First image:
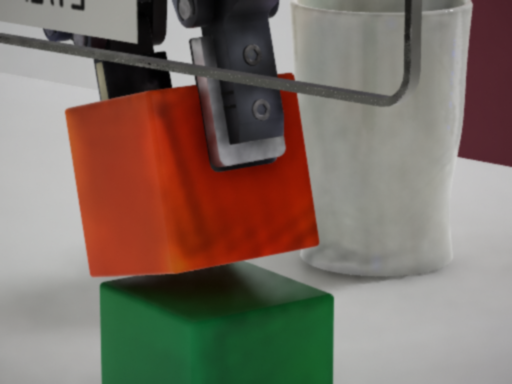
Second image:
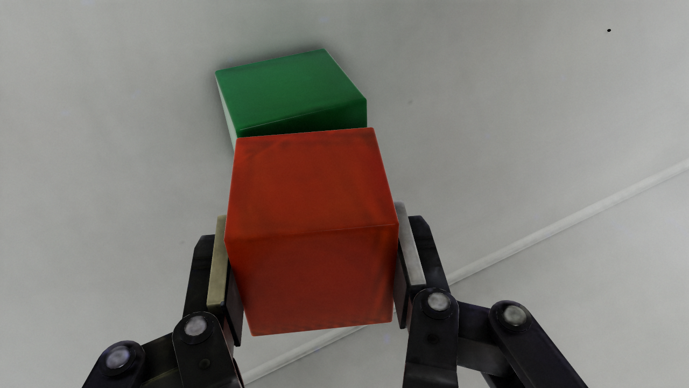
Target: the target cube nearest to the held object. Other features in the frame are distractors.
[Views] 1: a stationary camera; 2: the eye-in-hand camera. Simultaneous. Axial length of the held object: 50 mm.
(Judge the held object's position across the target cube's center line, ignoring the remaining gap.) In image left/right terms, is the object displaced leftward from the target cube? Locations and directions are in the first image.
Yes

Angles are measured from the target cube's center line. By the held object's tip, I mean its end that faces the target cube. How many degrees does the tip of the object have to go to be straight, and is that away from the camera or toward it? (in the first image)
12°, away from the camera

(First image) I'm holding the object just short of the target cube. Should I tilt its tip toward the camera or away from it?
Away from the camera.

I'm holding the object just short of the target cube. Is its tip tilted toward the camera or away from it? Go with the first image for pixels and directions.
Toward the camera.

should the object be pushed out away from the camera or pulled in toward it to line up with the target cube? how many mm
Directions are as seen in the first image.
pulled in toward the camera, 1 mm

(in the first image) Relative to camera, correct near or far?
Near

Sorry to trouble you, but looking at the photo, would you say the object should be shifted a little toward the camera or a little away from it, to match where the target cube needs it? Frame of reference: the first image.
toward

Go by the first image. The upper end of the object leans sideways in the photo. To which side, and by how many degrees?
Left, 8°
